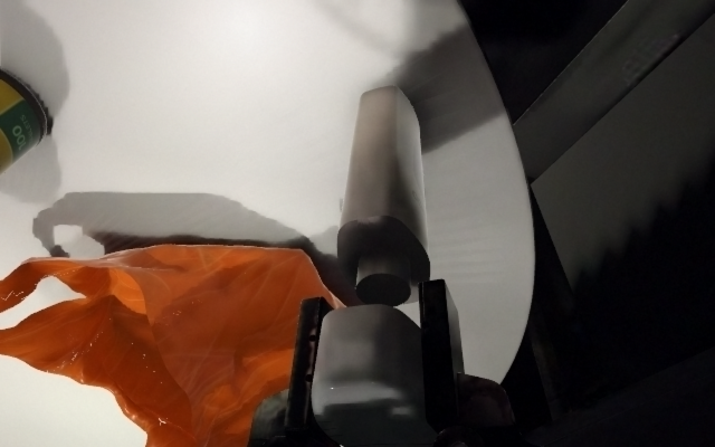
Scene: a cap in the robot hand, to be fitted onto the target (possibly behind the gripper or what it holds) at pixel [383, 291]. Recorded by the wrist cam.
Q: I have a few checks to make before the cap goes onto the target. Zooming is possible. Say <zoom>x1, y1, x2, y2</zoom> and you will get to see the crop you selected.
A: <zoom>220, 157, 510, 447</zoom>
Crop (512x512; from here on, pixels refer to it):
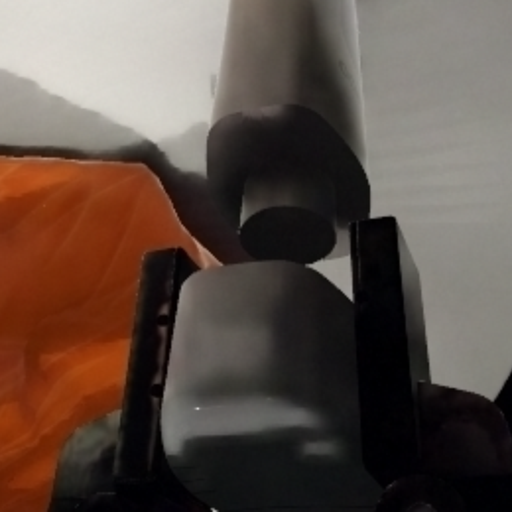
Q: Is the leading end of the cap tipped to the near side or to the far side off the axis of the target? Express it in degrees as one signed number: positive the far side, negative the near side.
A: -1.0
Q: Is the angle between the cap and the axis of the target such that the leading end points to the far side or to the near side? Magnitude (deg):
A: 1.0° to the near side
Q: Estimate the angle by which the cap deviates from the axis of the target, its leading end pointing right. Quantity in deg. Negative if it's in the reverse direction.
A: 0.4
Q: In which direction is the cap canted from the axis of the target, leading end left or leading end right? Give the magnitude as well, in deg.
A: 0.4° right
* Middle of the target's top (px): (287, 238)
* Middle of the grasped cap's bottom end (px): (282, 345)
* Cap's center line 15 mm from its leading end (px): (277, 436)
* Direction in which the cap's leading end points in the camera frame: [0.09, -0.68, 0.73]
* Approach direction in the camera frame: [0.08, -0.67, 0.74]
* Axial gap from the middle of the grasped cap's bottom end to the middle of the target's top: 23.3 mm
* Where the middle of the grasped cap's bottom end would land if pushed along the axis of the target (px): (288, 233)
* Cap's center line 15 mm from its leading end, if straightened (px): (278, 436)
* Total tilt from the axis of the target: 1.0°
